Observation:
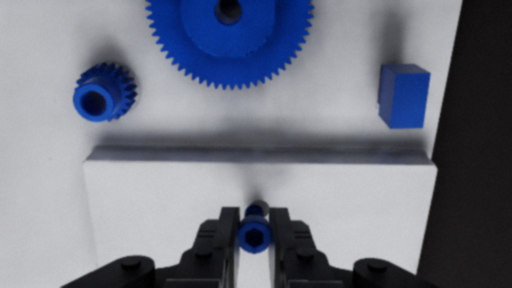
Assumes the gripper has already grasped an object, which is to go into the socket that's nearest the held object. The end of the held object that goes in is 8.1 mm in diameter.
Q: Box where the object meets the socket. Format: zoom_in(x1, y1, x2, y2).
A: zoom_in(200, 180, 300, 280)
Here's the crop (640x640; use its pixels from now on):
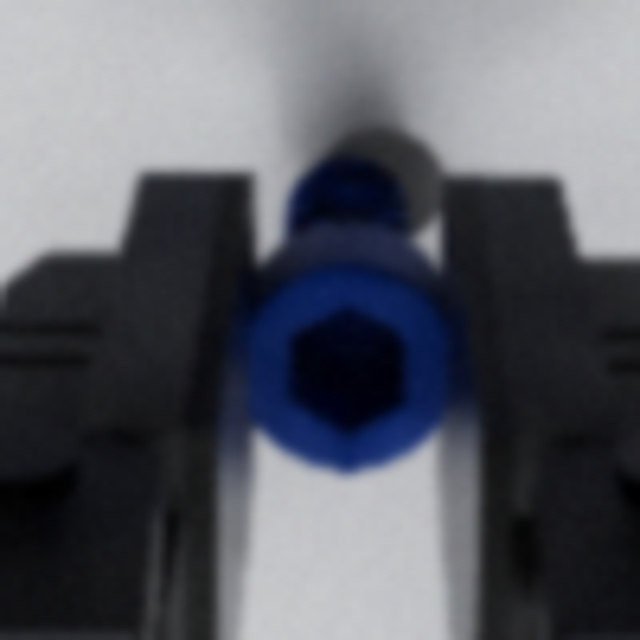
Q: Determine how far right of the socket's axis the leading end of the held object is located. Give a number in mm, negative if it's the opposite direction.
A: -2.4
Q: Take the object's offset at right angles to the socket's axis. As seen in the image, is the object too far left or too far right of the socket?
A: Too far left
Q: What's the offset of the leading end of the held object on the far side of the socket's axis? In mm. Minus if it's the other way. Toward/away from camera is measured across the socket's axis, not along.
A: 0.0
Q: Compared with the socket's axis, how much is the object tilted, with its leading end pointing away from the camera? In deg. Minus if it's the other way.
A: 14
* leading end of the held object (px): (345, 211)
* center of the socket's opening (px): (380, 187)
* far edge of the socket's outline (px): (380, 243)
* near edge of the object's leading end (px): (345, 153)
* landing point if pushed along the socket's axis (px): (346, 188)
